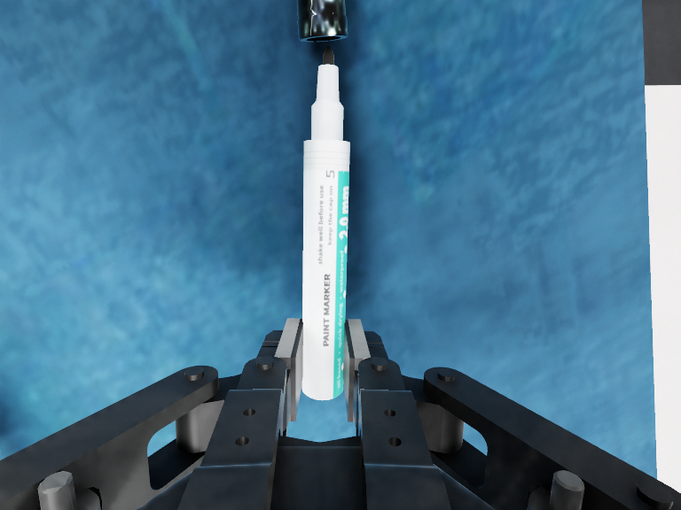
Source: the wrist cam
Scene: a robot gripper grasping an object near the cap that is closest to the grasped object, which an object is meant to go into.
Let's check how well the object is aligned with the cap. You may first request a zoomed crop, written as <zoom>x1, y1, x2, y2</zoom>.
<zoom>280, 10, 390, 120</zoom>
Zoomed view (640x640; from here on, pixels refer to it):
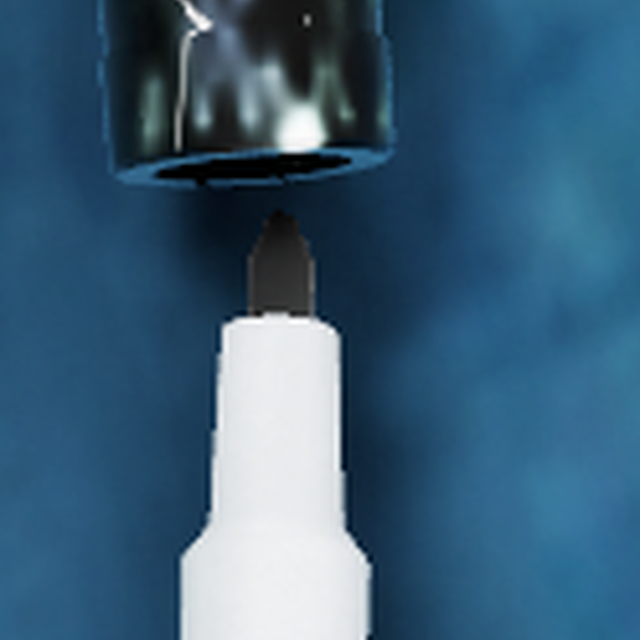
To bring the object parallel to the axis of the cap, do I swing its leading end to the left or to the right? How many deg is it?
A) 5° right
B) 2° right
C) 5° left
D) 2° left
C
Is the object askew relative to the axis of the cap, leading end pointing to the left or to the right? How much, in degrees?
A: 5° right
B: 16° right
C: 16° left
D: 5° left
A
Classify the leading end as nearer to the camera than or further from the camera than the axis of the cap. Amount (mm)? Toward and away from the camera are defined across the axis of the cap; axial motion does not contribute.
Can't tell exactly from this view: somewhere between 6 mm nearer and 5 mm further. A closer look or another angle would help.
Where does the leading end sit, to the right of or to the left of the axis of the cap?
right
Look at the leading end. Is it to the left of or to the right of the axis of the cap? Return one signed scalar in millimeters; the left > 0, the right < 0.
-2
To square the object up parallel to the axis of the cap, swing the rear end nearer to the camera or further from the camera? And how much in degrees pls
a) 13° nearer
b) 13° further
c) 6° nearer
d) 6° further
b
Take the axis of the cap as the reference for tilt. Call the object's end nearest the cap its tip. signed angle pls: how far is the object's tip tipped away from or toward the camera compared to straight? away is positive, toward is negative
+13°
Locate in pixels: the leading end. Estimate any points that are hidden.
[282, 215]
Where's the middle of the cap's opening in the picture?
[252, 168]
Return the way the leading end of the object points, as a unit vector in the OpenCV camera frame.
[0.02, -0.98, -0.17]
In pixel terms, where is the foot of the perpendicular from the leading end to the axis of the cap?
[255, 214]
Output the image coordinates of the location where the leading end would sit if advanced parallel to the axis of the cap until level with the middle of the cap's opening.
[278, 169]
